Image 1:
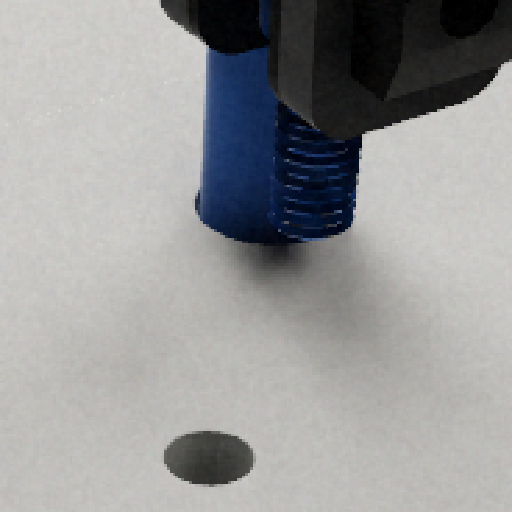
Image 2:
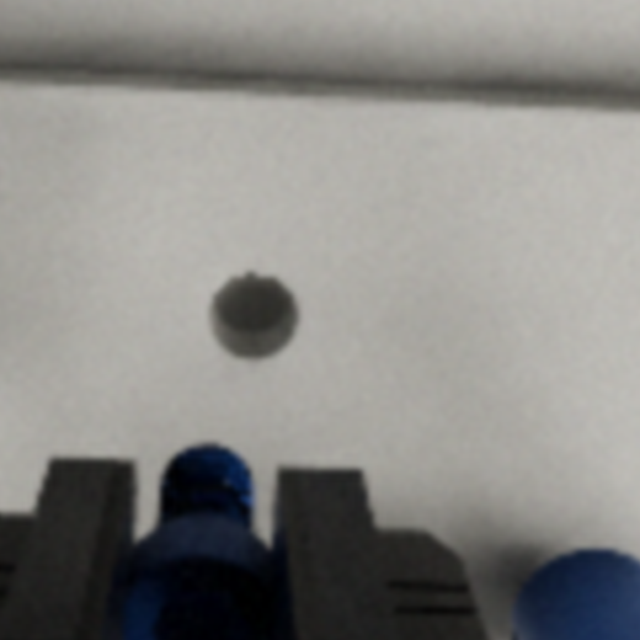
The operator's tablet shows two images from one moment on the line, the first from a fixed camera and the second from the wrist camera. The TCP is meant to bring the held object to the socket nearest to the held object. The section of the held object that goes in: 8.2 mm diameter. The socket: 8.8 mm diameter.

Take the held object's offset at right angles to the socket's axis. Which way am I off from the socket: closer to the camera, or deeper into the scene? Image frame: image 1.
Deeper into the scene.
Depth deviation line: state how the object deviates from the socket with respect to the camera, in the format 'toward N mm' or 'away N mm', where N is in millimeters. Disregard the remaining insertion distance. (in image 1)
away 1.1 mm
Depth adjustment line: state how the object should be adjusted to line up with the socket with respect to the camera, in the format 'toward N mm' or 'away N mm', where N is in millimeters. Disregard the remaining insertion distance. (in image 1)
toward 1.1 mm
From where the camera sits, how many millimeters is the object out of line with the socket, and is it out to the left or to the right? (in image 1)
8.6 mm, to the right
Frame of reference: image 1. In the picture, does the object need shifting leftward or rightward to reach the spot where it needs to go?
It needs shifting leftward.
